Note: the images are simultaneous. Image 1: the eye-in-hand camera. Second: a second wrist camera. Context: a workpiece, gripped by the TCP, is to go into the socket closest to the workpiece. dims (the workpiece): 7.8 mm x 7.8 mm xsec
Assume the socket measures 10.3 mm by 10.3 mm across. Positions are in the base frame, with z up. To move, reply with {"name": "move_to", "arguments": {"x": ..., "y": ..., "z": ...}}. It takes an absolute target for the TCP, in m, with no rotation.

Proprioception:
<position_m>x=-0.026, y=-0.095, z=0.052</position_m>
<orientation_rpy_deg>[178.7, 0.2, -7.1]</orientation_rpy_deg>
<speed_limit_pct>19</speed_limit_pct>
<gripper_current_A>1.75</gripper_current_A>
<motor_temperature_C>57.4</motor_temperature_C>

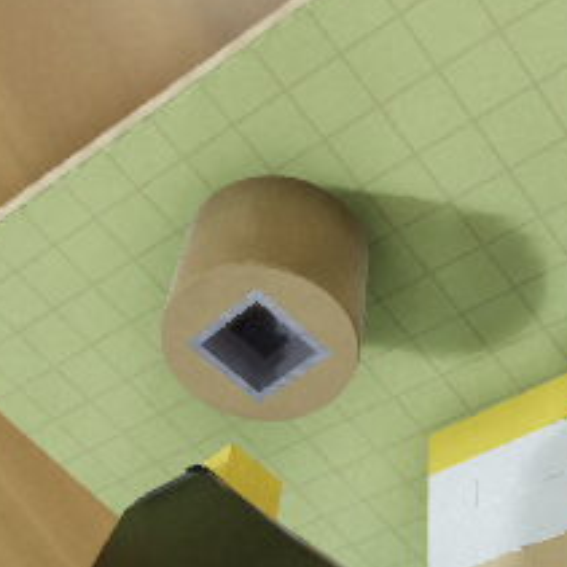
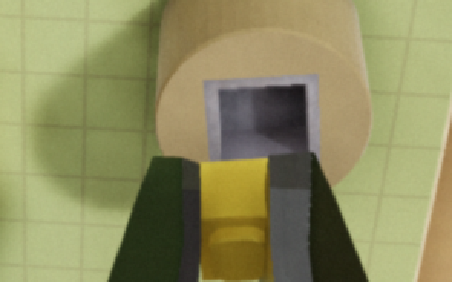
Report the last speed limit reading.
19%
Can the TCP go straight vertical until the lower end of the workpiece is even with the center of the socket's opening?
{"name": "move_to", "arguments": {"x": -0.026, "y": -0.095, "z": 0.034}}
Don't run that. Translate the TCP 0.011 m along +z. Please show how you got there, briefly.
Now at x=-0.026, y=-0.095, z=0.052
Move by x=0.000, y=0.000, z=0.011
x: -0.026 + 0.000 = -0.026
y: -0.095 + 0.000 = -0.095
z: 0.052 + 0.011 = 0.063
Final answer: {"name": "move_to", "arguments": {"x": -0.026, "y": -0.095, "z": 0.063}}
